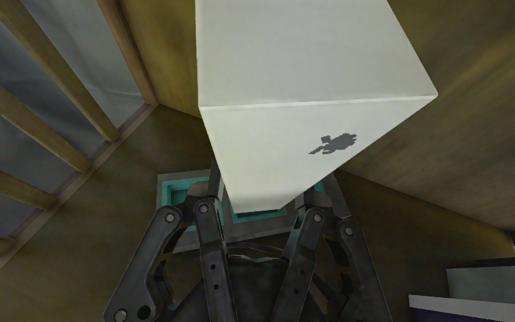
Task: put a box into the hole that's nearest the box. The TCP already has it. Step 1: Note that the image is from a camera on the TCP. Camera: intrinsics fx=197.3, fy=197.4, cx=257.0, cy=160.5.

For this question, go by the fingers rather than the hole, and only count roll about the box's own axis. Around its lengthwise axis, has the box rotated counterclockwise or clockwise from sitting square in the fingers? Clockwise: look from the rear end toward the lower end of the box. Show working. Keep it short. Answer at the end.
Across its lower end, its midline runs from (231, 191) to (277, 187)
Square in the fingers, that would run from (231, 187) to (277, 191)
So it's rolled about 10° counterclockwise
Answer: counterclockwise

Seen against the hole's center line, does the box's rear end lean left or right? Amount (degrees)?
0°

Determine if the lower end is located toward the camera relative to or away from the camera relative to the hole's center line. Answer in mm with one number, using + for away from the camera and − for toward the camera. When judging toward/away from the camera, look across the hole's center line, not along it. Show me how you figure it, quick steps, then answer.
Lower end at (254, 189), hole at (255, 193)
Gap along the axis ≈ 10.6 mm
Pushed straight in, it lands at (253, 192)
Its miss has a component of 0.2 px away from the camera
Scale that way ≈ 0.86 px/mm
Offset = 0.2 / 0.86 = 0.2 mm
Answer: +0.2

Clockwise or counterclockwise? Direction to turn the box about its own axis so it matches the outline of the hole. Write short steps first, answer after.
Across its lower end, its midline runs from (231, 191) to (277, 187)
Matched to the hole, that would run from (232, 192) to (276, 185)
So it's rolled about 4° clockwise
Answer: counterclockwise

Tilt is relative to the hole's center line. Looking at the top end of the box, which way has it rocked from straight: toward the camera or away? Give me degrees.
Toward the camera, 10°

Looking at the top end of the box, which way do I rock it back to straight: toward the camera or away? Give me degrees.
Away from the camera, 10°
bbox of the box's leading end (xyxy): [230, 167, 280, 213]
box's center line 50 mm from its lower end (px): (258, 175)
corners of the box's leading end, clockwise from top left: (230, 170), (274, 167), (280, 209), (233, 213)
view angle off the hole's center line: 22°
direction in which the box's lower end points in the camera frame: [-0.07, 0.36, 0.93]
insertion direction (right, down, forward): [-0.12, 0.51, 0.85]
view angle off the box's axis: 13°
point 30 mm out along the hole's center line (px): (259, 182)
